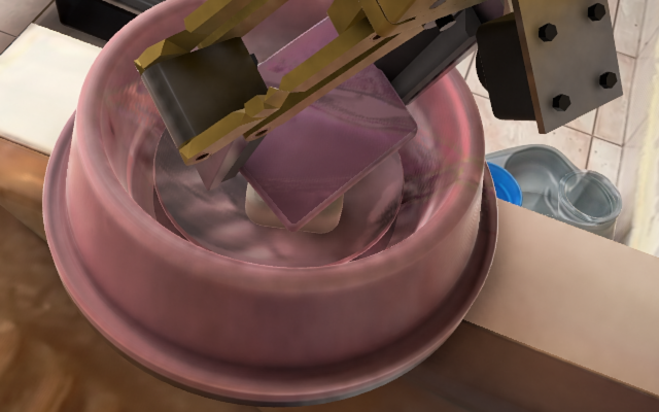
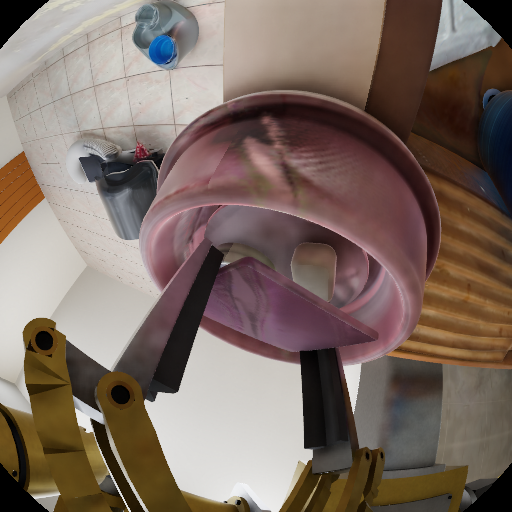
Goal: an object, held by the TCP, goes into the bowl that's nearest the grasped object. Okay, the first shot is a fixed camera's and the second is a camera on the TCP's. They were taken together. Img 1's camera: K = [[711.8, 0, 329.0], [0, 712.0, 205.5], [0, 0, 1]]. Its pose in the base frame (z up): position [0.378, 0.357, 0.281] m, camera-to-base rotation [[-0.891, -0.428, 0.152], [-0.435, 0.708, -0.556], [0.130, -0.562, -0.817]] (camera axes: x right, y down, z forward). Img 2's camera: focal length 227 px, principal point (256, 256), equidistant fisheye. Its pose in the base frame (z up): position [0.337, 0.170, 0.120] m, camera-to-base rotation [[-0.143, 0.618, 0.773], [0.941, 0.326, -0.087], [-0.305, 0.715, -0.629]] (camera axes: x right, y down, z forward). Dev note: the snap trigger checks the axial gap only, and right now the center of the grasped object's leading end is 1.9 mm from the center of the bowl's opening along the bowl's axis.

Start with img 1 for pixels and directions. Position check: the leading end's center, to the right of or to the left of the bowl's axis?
Right
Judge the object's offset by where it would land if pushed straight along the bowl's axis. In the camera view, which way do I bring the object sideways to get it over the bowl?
To the left
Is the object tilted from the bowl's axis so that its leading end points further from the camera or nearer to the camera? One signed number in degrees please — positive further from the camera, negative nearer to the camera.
-0.2
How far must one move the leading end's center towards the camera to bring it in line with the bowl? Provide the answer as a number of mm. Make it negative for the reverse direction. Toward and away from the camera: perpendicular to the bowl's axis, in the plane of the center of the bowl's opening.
-5.7
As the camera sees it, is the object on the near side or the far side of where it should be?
the near side
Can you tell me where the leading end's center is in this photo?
(314, 119)
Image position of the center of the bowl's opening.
(286, 108)
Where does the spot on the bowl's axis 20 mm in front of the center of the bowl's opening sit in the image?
(290, 72)
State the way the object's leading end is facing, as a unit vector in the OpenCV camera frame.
[-0.13, 0.57, 0.82]
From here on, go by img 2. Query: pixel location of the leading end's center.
(268, 311)
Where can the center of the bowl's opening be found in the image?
(263, 317)
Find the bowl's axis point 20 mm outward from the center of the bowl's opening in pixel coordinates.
(252, 348)
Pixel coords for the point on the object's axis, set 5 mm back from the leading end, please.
(265, 319)
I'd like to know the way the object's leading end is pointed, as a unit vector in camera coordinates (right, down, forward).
[0.31, -0.72, 0.62]
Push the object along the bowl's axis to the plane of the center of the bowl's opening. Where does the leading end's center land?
(269, 308)
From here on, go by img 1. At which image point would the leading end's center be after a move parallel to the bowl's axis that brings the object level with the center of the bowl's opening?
(313, 122)
